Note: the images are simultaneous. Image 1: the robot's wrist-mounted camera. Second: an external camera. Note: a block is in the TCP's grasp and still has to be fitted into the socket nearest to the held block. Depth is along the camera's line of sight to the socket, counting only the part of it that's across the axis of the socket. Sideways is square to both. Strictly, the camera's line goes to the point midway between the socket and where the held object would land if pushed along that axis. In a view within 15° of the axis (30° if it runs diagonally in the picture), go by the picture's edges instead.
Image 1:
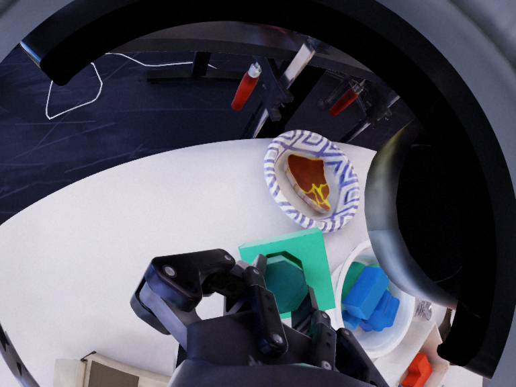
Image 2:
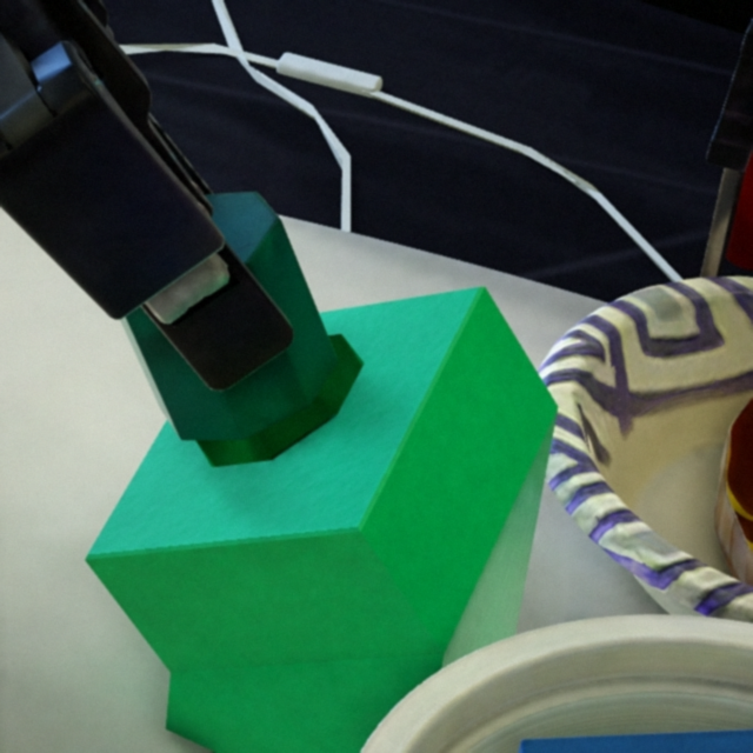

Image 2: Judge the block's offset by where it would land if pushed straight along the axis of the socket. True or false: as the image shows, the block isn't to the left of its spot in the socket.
False
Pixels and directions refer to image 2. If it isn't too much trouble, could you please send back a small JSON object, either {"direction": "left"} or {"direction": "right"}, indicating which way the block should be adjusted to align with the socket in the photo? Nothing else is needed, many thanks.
{"direction": "right"}
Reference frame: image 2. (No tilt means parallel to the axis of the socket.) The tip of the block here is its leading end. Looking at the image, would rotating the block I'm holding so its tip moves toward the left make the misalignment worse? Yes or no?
Yes
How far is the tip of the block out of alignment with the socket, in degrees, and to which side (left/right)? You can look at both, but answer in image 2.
10 degrees, left
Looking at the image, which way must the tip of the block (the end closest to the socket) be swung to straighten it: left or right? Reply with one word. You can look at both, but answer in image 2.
right
